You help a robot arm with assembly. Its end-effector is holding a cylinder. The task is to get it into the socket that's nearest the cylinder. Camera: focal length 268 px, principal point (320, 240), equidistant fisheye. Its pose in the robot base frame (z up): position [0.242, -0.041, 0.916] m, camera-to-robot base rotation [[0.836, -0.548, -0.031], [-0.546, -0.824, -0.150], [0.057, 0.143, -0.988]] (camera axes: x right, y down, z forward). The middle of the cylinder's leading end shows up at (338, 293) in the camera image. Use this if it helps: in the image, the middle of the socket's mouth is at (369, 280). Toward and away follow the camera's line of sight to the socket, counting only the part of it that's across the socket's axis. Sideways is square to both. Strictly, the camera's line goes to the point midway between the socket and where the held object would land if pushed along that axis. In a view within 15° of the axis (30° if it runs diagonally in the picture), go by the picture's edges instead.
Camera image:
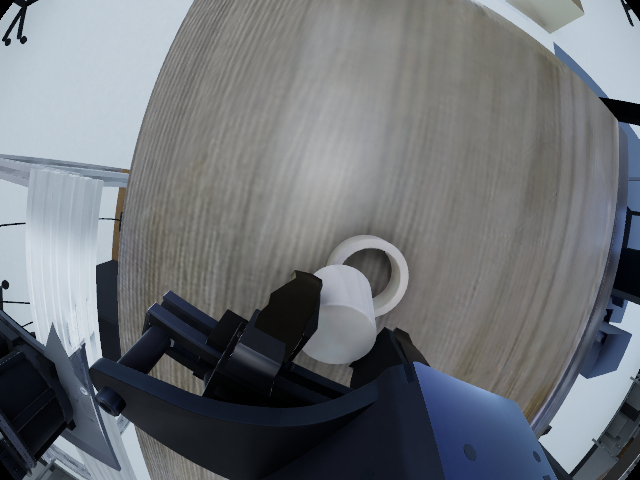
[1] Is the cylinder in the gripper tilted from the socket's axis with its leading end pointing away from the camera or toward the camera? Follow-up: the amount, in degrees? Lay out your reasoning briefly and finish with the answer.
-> Leading end at (338, 293)
30 mm back along its center line: (335, 337)
If it were straight, that would be at (349, 322)
The difference has a component of 7.3 px away from the camera
At about 2.52 px/mm, that's 7.3 / 2.52 = 2.9 mm
Its rear end leans asin(2.9 / 30) = 6° that way, so its leading end points toward the camera
Answer: Toward, 6 deg
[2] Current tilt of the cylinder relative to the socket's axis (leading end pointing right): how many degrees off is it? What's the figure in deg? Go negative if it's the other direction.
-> 13
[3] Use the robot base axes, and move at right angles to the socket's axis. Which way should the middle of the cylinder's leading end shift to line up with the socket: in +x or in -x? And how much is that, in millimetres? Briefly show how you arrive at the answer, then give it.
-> Move right ≈ 15.5 mm, along [1.00, -0.05, 0.00]
Move away from the camera ≈ 5.9 mm, along [-0.05, -1.00, 0.00]
x: 15.5 × 1.0 + 5.9 × -0.05 = 15.2 mm
Answer: +x, 15.2 mm
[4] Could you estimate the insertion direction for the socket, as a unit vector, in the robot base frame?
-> [0.00, 0.00, -1.00]
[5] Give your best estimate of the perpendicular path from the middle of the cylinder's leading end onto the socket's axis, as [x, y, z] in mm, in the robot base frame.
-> [15.2, -6.6, 0.0]
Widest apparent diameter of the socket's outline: 66 px
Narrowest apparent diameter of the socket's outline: 60 px
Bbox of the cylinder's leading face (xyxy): [306, 264, 370, 319]
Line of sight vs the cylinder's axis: 31 deg
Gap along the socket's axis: 9.0 mm
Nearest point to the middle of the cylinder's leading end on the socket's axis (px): (374, 286)
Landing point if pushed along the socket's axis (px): (336, 287)
